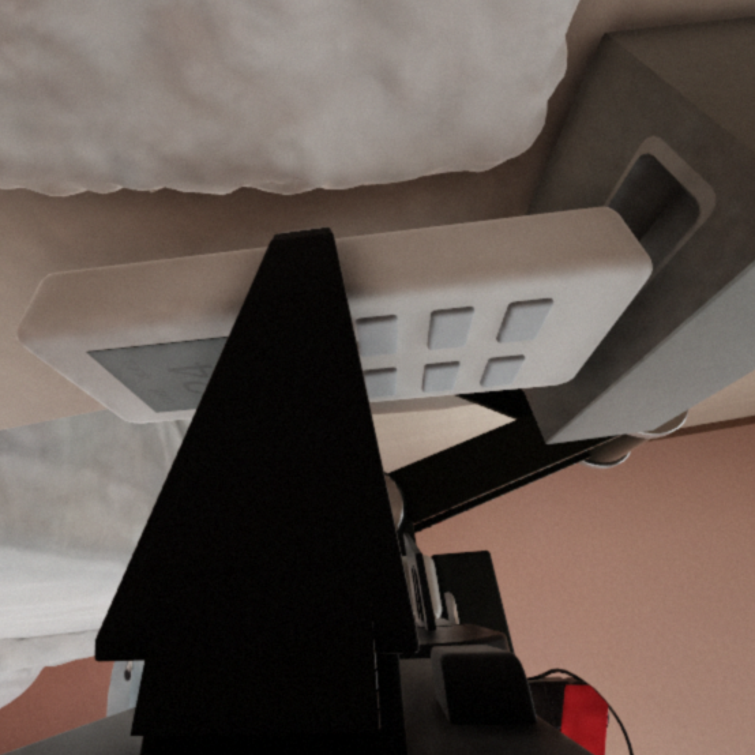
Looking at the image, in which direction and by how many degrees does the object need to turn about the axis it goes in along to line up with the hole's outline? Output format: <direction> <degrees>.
clockwise 2
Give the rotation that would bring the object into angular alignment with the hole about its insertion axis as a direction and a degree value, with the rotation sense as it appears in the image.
clockwise 2 deg
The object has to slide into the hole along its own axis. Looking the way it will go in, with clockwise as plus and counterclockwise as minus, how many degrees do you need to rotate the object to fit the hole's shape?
+2°
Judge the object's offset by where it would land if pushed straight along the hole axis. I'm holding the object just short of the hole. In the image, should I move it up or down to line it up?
up
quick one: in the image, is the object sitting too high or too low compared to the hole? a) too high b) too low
b
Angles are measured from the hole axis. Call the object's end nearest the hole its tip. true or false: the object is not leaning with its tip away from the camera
true
